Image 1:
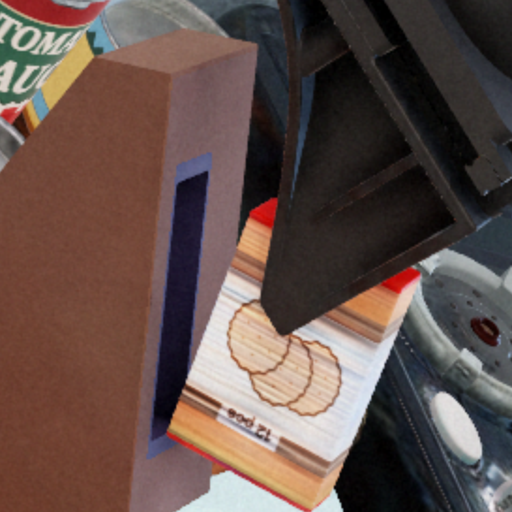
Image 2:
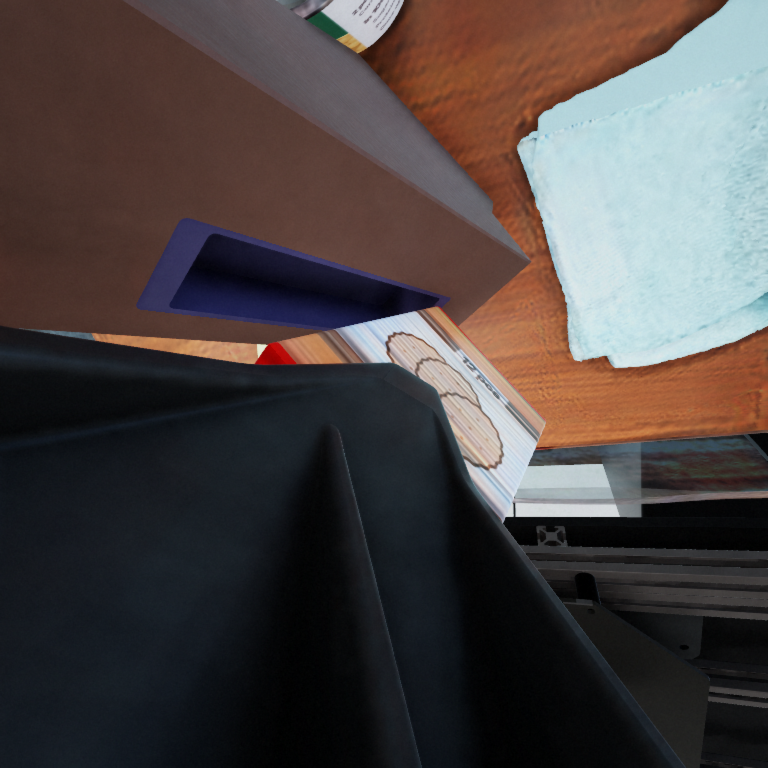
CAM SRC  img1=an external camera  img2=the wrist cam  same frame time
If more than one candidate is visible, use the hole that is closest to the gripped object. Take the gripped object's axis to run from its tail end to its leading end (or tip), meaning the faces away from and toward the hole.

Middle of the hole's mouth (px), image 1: (179, 306)
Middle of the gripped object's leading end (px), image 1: (218, 317)
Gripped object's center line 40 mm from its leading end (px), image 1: (340, 382)
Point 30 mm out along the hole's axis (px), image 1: (272, 331)
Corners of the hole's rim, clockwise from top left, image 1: (176, 183), (208, 170), (181, 424), (150, 442)
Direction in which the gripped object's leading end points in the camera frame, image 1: [-0.83, -0.45, 0.33]
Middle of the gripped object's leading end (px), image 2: (360, 340)
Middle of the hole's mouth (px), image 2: (337, 302)
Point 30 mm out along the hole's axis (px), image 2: (394, 400)
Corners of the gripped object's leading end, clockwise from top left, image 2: (266, 340), (438, 304), (405, 340), (223, 404)
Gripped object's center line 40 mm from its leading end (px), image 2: (472, 467)
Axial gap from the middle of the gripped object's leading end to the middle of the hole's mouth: 12.6 mm
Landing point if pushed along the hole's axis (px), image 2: (338, 301)
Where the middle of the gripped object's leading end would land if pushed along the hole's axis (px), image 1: (179, 306)
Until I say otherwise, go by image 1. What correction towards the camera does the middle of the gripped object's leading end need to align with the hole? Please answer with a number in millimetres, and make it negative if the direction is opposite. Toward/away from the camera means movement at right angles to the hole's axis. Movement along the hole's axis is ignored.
0.2
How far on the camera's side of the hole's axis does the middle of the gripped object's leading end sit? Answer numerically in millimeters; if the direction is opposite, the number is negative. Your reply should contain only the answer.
-0.2
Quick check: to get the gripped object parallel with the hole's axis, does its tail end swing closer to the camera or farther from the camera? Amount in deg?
Closer, 9°
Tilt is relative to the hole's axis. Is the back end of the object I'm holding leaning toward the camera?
No.
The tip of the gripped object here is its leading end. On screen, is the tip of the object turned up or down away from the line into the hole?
up
